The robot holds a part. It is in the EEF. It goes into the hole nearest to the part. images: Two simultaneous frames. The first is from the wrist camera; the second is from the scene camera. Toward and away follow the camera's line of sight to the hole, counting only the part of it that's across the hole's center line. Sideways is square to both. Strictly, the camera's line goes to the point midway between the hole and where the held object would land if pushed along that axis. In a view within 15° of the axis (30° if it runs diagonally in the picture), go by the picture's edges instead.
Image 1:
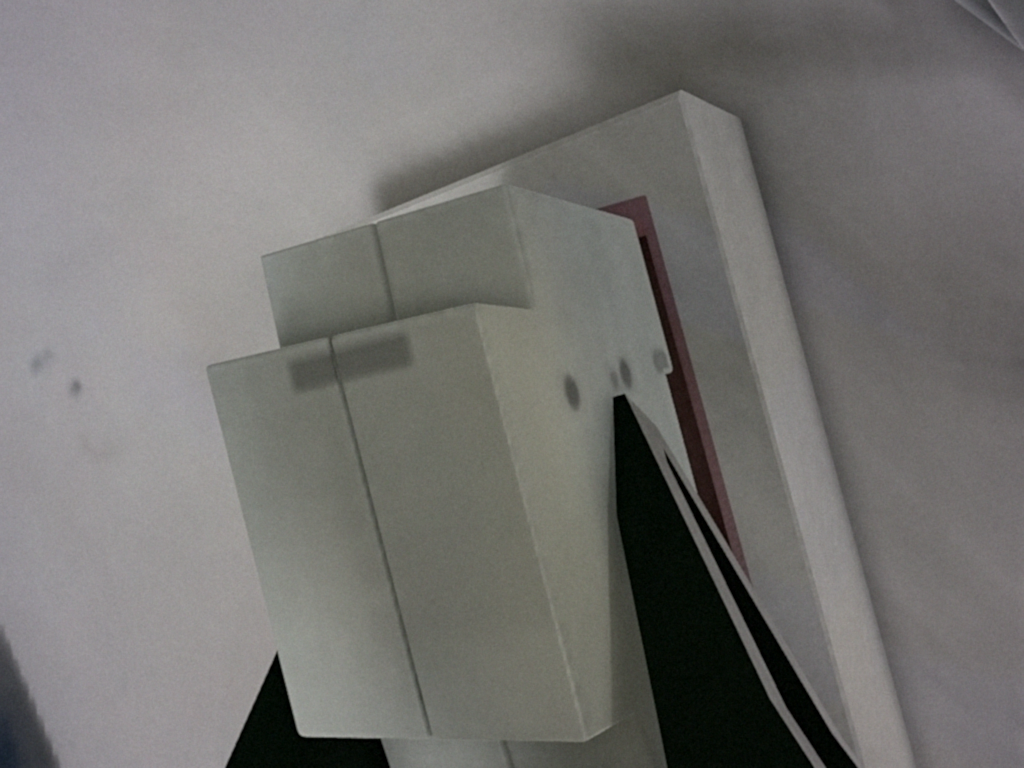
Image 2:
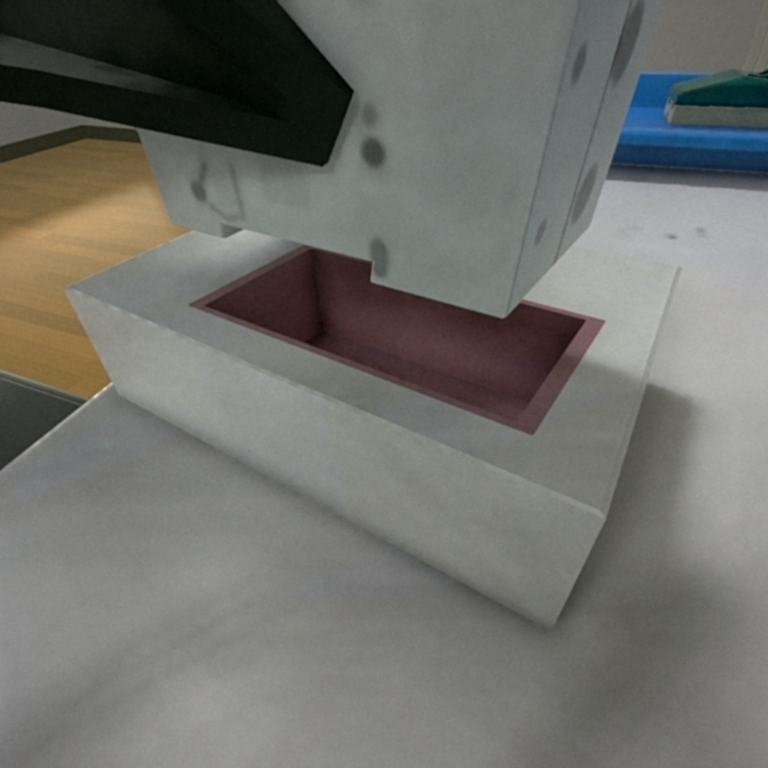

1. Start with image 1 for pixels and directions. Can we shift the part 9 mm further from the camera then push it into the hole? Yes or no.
Yes. It's already straight, so go ahead.

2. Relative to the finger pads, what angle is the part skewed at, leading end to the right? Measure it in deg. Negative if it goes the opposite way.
4
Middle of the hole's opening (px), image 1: (597, 464)
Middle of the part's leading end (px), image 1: (587, 472)
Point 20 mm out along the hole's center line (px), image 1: (546, 491)
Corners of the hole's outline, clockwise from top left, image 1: (446, 272), (637, 205), (766, 678), (561, 693)
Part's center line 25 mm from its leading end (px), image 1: (510, 518)
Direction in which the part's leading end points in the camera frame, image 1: [0.44, -0.13, 0.89]
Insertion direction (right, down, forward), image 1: [0.47, -0.13, 0.88]
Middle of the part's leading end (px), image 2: (368, 228)
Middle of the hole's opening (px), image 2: (387, 312)
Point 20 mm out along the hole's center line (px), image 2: (384, 225)
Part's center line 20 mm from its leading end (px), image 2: (358, 101)
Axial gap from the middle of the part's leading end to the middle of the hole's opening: 23 mm
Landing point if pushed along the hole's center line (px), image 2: (373, 334)
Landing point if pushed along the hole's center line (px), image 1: (641, 442)
